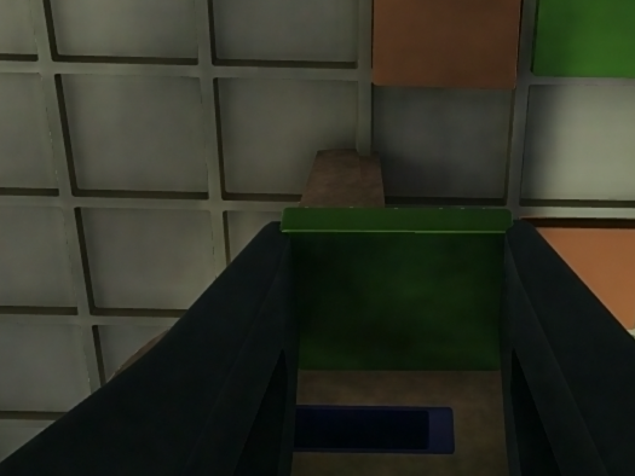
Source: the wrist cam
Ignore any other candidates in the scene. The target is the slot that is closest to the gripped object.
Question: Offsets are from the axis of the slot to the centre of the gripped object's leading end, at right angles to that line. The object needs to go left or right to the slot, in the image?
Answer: Left

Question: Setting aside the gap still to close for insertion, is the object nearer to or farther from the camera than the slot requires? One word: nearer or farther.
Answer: farther

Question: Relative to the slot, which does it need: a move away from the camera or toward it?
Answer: toward

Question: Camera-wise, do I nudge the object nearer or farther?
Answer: nearer

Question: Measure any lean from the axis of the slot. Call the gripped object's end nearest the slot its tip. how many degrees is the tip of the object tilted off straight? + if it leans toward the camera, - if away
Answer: -13°
